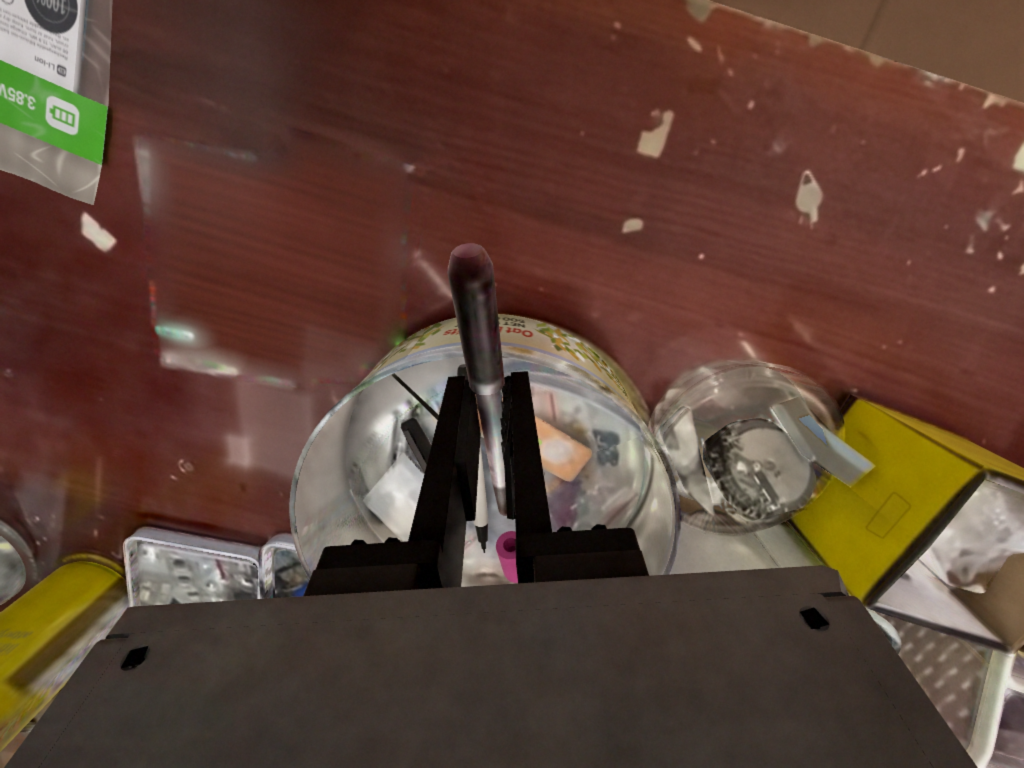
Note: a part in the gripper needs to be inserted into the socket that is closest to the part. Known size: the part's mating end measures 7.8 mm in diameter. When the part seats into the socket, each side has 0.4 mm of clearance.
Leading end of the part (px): (505, 510)
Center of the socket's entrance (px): (510, 544)
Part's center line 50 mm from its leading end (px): (496, 448)
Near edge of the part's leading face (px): (507, 516)
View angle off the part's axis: 31 deg
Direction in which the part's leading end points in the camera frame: [0.07, 0.71, 0.70]
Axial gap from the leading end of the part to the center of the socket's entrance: 40.8 mm
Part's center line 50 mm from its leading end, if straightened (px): (490, 450)
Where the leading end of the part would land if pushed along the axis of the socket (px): (515, 546)

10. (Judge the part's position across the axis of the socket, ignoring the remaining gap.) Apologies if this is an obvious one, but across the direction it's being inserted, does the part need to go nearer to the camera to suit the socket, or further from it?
further

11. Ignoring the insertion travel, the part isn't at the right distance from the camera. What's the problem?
It's too close to the camera.

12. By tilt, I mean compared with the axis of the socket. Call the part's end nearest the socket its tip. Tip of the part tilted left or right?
Left

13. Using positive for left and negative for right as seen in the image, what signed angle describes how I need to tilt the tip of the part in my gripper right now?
-3°

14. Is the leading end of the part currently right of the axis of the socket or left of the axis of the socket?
Right

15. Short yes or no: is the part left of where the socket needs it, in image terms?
No
